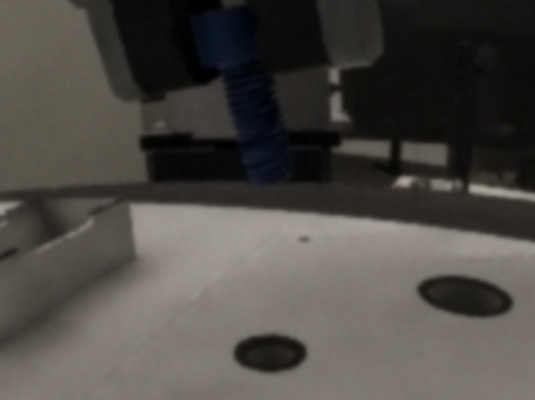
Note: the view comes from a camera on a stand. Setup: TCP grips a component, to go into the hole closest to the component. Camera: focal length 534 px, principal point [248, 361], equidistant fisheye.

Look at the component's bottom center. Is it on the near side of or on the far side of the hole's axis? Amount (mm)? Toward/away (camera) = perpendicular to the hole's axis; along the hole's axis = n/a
far side, 7.4 mm

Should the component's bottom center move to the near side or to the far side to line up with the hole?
near side

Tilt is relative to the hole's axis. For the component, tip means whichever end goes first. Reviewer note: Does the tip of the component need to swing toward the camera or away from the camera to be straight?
The tip needs to swing 6° toward the camera.

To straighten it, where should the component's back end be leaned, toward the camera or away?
It should be leaned away from the camera.

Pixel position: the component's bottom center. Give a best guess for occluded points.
[271, 177]

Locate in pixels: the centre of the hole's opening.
[270, 352]

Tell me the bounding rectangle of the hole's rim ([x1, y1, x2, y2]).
[244, 339, 295, 365]

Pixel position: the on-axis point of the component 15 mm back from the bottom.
[251, 90]

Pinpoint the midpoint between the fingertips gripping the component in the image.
[251, 81]

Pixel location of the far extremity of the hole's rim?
[269, 339]

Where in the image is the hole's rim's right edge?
[295, 351]

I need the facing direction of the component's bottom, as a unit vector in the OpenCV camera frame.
[0.22, 0.78, 0.58]

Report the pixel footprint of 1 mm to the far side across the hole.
2.9

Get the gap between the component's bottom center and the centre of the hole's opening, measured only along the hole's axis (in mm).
28.8 mm

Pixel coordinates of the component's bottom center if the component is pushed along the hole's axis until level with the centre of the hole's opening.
[276, 331]

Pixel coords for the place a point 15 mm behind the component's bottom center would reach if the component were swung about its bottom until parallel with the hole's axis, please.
[268, 87]

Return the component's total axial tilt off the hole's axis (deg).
12 deg
